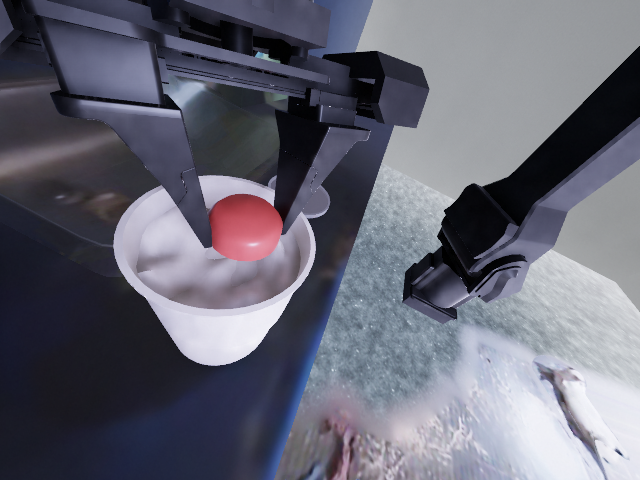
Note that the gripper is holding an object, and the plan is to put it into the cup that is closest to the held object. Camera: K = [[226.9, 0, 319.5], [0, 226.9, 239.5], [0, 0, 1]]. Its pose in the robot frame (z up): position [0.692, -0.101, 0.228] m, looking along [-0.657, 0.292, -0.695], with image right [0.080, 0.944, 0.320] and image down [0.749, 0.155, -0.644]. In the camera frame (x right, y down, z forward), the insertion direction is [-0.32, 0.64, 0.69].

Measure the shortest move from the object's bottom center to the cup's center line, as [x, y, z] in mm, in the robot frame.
[-4.1, -9.0, 0.0]
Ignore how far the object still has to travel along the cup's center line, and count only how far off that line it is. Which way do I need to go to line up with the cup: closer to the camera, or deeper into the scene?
Deeper into the scene.
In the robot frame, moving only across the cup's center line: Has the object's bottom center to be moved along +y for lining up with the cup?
no
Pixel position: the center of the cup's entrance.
(230, 229)
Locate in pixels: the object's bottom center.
(245, 233)
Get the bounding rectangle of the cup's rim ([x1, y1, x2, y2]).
[123, 178, 310, 309]
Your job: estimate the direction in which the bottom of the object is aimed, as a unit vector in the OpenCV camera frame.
[-0.32, 0.63, 0.71]
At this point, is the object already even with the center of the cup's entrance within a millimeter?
no
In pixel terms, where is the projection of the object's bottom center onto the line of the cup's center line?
(231, 226)
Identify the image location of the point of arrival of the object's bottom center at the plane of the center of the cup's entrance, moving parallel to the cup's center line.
(244, 237)
